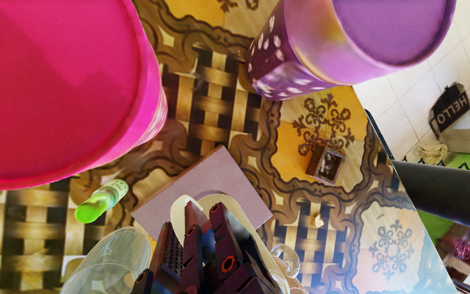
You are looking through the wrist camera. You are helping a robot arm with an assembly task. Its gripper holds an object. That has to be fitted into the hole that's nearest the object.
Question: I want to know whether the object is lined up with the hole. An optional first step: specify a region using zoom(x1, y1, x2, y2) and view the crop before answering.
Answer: zoom(170, 160, 300, 290)
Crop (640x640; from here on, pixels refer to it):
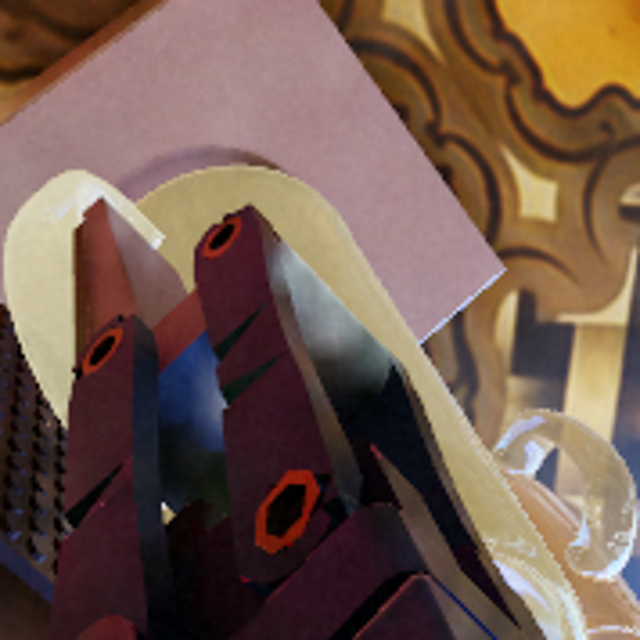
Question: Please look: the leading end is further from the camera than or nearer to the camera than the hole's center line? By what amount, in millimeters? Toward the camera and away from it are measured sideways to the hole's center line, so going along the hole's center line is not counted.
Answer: Nearer, 5.5 mm
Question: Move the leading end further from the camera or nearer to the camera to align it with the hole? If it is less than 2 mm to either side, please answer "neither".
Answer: Further
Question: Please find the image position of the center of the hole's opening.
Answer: [201, 274]
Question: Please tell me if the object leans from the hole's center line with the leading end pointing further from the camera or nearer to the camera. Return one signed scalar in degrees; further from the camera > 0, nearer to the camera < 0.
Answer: -2
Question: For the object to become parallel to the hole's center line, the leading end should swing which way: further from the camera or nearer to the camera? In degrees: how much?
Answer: Further, 2°
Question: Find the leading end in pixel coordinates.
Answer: [224, 303]
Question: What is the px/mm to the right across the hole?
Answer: 3.3
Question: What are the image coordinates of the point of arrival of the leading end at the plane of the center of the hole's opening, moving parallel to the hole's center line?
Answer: [208, 253]
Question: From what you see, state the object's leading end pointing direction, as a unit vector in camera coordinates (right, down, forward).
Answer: [-0.27, -0.11, 0.96]
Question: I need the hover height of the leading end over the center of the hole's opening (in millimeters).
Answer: 33.5 mm
